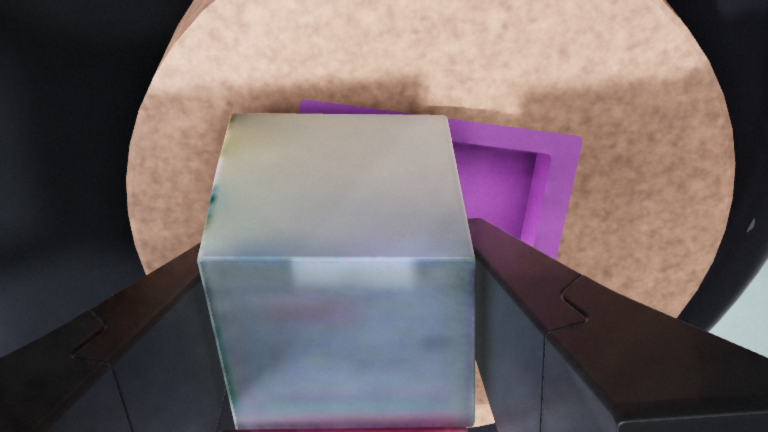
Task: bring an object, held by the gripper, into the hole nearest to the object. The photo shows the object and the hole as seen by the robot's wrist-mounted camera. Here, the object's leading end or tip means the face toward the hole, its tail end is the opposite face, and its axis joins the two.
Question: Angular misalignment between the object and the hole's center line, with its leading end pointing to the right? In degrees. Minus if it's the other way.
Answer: -1
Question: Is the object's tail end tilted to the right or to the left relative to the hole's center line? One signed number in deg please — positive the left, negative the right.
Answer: -1
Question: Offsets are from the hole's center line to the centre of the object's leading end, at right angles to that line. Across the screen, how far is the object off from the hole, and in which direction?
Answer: 16 mm to the left
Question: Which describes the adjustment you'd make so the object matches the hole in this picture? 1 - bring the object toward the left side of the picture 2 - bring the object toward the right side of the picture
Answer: 2
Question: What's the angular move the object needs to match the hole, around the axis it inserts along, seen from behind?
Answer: 7 degrees clockwise
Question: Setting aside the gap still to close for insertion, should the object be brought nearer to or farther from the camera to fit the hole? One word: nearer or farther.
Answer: farther
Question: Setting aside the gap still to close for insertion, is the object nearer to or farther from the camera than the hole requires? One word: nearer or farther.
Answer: nearer
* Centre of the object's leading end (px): (346, 192)
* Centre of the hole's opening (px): (430, 223)
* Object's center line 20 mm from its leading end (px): (345, 257)
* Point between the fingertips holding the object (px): (358, 244)
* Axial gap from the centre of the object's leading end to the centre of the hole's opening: 4 mm
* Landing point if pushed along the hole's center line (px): (346, 181)
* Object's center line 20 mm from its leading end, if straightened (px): (344, 257)
